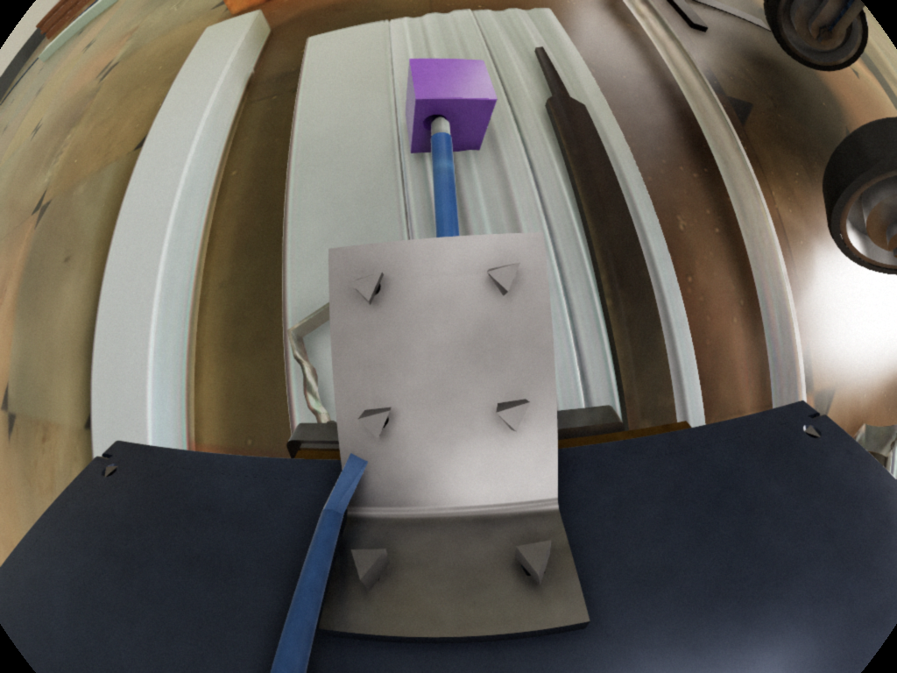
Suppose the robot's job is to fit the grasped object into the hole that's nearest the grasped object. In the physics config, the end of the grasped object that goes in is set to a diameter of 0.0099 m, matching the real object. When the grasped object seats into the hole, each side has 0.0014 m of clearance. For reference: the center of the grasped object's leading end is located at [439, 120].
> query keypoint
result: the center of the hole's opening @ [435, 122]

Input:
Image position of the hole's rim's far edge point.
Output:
[437, 130]

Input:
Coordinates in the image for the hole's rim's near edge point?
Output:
[433, 114]

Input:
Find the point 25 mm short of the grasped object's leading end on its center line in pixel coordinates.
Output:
[442, 160]

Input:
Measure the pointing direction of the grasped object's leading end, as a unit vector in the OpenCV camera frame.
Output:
[-0.06, -0.99, 0.11]

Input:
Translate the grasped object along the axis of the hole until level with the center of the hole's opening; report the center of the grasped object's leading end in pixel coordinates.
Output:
[439, 116]

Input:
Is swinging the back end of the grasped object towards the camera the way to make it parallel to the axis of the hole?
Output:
Yes

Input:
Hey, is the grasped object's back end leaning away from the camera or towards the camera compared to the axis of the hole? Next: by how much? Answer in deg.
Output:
3.3° away

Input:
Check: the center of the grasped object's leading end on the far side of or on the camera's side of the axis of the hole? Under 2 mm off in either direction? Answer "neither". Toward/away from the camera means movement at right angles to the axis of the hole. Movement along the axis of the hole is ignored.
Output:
Camera's side

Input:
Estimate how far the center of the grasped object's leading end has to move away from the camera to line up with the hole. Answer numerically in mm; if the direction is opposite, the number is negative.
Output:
4

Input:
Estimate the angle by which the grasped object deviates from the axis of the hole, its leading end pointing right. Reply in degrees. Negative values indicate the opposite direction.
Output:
5.3

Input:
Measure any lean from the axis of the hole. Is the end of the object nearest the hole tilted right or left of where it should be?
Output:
right
